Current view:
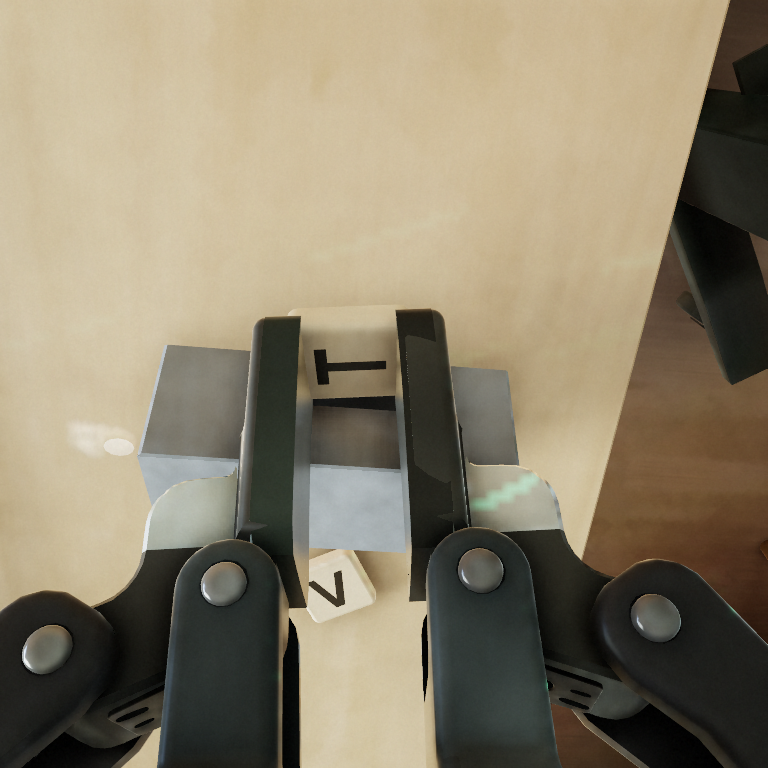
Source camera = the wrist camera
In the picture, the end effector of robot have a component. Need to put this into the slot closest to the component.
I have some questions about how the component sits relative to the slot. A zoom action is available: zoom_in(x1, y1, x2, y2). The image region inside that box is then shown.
zoom_in(240, 250, 520, 530)
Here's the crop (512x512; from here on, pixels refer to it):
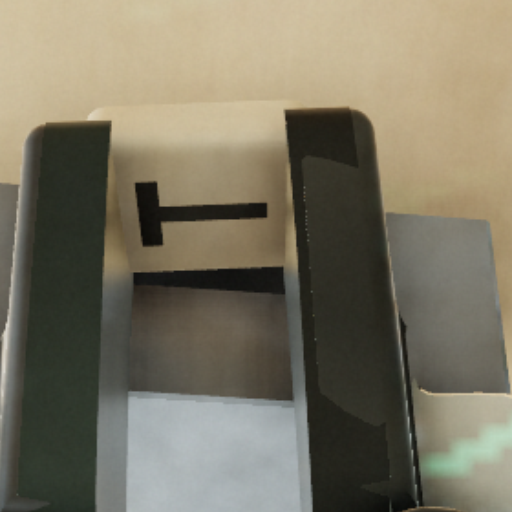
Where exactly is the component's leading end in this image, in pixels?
[206, 255]
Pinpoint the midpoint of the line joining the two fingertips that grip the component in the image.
[203, 183]
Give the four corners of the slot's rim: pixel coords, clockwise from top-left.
[85, 223], [298, 239], [299, 295], [78, 280]
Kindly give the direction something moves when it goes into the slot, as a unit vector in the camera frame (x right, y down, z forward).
[-0.11, 0.60, 0.79]
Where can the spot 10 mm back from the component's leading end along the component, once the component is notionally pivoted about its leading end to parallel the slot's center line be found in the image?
[215, 187]
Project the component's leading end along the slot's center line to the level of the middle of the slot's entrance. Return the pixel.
[201, 297]
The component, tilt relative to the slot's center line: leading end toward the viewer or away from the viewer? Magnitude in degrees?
1° away
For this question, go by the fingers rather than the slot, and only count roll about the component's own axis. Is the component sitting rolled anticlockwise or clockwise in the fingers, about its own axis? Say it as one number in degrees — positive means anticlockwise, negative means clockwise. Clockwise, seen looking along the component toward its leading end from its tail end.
0
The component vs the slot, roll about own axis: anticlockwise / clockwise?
anticlockwise
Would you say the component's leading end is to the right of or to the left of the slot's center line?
right
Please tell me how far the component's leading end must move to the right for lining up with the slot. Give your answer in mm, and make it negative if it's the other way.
-1.4
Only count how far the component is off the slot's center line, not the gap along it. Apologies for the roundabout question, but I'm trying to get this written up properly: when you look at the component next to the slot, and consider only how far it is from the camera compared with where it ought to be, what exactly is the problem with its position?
It's too close to the camera
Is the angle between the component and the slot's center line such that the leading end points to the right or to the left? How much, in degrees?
7° right
